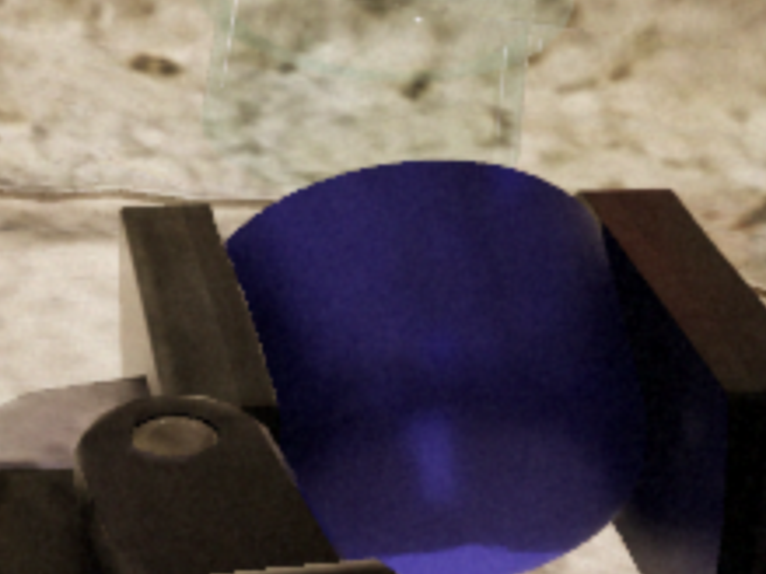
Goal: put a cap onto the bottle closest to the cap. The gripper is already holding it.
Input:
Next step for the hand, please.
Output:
Swing the cap's tail end 14° to the left and 15° further from the camera, pivoting on its leading end. Shift the cap 4.5 mm to the left and 0.8 mm further from the camera. Then guide it straight on.

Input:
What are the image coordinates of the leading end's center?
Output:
(399, 286)

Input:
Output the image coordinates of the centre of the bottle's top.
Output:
(357, 138)

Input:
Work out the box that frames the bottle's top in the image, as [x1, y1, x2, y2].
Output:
[200, 62, 522, 206]

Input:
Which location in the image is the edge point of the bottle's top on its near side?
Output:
(364, 63)

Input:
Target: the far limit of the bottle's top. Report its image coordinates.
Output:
(351, 204)

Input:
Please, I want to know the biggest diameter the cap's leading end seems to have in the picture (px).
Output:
411 px

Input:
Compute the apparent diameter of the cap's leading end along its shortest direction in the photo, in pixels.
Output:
238 px

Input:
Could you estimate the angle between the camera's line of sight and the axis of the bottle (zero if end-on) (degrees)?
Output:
64°

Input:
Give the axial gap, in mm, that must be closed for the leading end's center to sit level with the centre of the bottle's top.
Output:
12.7 mm

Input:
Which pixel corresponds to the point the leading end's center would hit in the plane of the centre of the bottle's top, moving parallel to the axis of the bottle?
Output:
(415, 140)

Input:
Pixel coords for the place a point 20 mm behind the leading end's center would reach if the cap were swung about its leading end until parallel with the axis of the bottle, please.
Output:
(371, 535)
